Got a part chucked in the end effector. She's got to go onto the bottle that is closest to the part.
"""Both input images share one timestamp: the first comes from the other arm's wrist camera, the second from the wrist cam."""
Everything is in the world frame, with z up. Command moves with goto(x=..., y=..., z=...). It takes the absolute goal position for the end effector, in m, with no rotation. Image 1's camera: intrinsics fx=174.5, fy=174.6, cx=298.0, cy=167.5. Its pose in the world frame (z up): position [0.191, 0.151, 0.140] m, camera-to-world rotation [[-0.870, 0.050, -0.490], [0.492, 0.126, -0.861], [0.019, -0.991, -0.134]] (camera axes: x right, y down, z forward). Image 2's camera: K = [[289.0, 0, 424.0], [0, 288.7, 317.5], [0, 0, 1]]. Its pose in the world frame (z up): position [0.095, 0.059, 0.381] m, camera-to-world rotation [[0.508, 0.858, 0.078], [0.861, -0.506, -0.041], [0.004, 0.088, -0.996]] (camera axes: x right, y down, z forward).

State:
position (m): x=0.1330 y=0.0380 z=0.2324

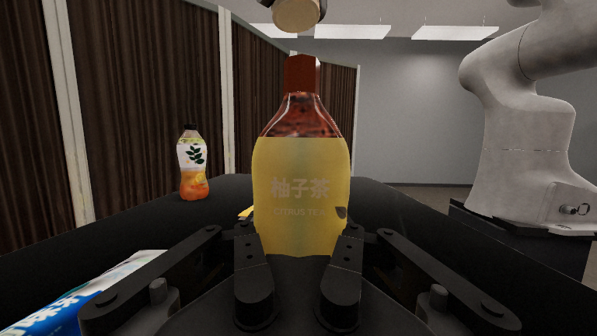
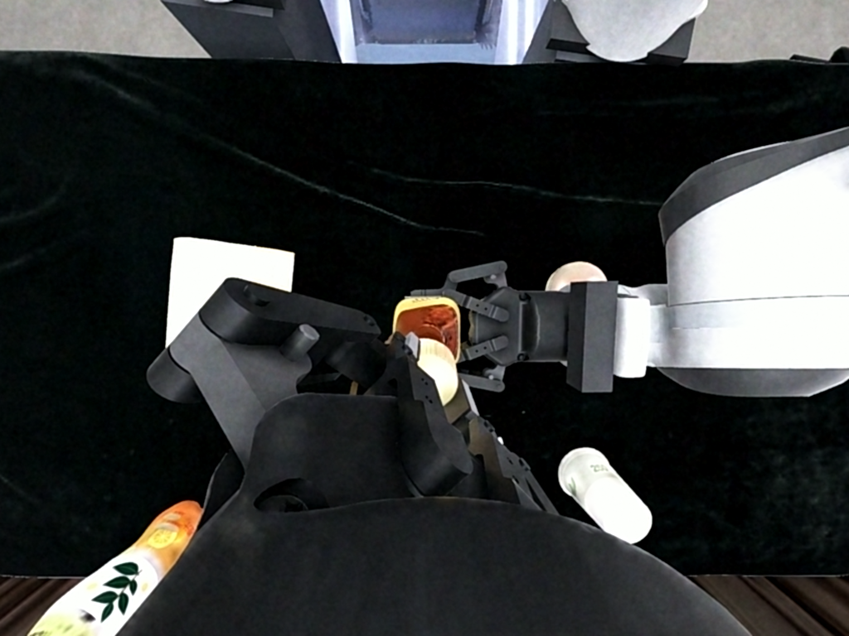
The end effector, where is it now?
x=0.1330 y=0.0380 z=0.2324

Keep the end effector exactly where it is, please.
goto(x=0.1330, y=0.0380, z=0.2324)
